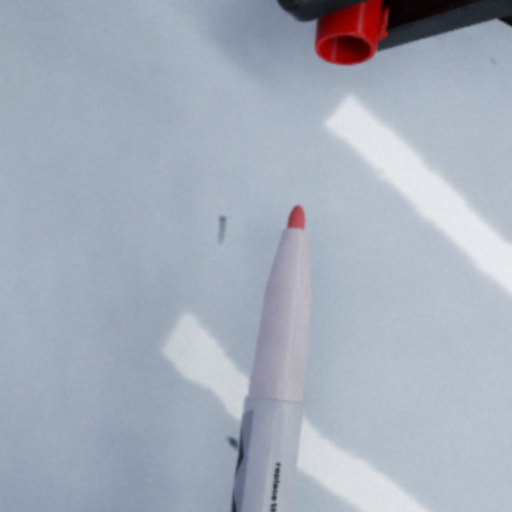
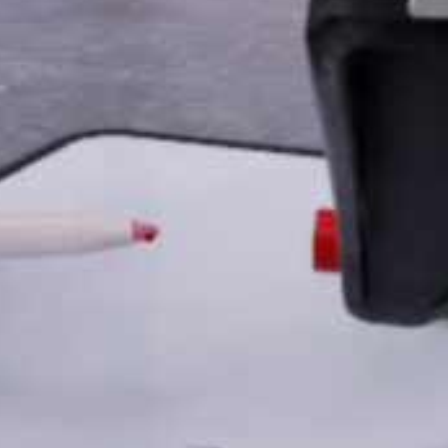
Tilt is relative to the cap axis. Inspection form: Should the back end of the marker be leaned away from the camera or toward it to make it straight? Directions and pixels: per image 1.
The back end should be leaned 4.3° toward the camera.
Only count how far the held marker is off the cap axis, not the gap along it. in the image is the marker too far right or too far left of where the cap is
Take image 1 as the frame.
too far left
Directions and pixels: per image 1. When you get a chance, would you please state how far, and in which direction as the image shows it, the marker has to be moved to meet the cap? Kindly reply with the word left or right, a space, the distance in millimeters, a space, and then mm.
right 4.9 mm
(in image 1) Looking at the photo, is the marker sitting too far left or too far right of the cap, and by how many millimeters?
Too far left, 4.9 mm
